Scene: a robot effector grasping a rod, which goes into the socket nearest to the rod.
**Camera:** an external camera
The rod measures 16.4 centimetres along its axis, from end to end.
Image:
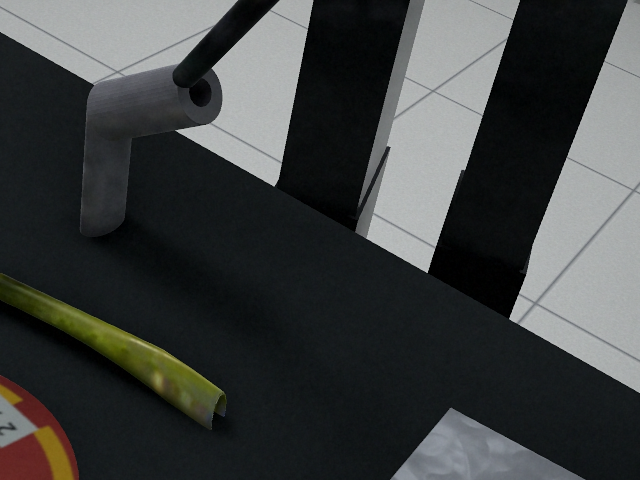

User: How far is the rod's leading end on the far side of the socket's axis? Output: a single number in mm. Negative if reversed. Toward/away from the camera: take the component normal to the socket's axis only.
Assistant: -8

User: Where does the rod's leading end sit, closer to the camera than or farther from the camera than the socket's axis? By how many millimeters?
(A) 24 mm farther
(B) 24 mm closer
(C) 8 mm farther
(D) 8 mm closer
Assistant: D

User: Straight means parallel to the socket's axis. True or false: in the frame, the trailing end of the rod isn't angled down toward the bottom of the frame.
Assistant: True

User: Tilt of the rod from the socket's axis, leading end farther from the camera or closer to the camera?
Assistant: farther

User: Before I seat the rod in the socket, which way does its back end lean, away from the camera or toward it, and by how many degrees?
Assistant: Toward the camera, by 13.9 degrees.
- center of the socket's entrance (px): x=200, y=92
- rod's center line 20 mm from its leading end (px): x=214, y=45
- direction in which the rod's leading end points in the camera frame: [-0.52, 0.32, 0.79]
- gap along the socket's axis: 2 mm
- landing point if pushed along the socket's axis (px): x=177, y=80
